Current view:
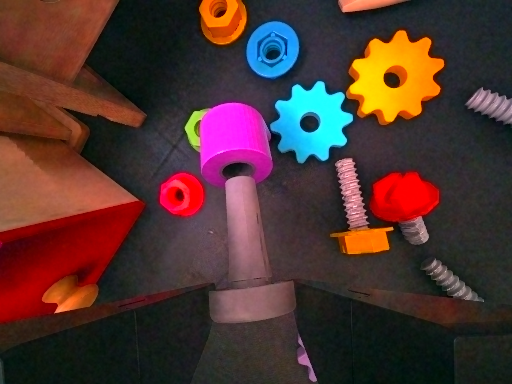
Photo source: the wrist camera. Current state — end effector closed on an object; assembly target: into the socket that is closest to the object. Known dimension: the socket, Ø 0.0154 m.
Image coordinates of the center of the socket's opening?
(237, 171)
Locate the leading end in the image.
(240, 182)
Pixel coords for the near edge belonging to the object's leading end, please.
(239, 175)
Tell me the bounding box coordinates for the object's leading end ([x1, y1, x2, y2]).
[225, 175, 254, 188]
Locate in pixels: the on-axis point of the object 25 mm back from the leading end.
(245, 234)
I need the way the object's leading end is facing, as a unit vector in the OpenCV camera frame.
[-0.12, -0.92, 0.37]
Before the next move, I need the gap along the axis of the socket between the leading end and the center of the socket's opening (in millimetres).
7
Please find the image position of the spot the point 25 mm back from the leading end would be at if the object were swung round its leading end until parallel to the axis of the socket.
(246, 233)
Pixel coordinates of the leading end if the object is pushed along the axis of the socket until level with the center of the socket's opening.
(238, 169)
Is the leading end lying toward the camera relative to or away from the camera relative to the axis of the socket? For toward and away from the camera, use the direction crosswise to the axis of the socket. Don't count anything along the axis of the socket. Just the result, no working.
toward
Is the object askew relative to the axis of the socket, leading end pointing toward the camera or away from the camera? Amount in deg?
5° toward
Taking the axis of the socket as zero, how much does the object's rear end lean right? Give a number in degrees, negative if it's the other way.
-1
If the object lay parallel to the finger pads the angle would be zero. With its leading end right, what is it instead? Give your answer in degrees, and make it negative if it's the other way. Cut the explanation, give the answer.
-5
